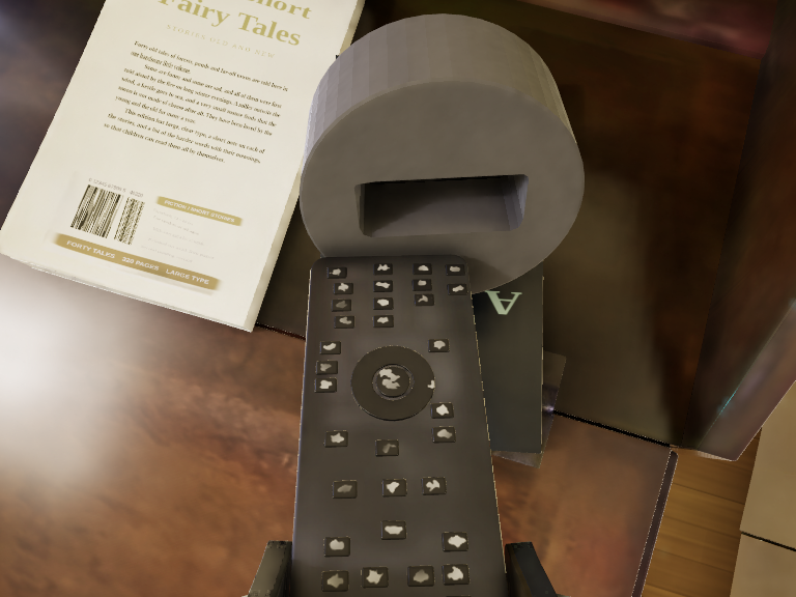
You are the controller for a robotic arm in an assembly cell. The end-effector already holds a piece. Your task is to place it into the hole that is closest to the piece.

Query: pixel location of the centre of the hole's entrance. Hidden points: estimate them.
[441, 207]
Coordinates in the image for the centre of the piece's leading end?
[389, 273]
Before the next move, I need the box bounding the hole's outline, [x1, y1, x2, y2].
[353, 173, 529, 238]
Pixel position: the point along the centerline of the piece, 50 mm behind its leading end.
[392, 388]
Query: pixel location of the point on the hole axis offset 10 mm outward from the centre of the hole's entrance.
[443, 226]
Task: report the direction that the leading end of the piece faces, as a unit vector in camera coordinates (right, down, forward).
[-0.03, -0.80, 0.60]
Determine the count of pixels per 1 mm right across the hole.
2.9
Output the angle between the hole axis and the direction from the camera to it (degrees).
41°
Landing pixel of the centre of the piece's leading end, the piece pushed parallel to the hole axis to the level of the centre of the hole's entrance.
[389, 270]
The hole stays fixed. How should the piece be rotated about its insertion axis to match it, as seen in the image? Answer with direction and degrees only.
counterclockwise 3 degrees
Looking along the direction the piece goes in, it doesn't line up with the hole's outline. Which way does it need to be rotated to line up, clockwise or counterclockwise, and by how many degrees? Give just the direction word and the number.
counterclockwise 3
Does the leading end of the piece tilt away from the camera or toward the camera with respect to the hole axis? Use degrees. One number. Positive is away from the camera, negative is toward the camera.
-4
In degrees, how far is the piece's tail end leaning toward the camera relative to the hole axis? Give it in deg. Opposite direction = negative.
-4
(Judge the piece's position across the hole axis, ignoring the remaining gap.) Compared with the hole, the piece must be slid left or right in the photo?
Right
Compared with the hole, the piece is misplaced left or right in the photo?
Left
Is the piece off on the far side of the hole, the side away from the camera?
Yes
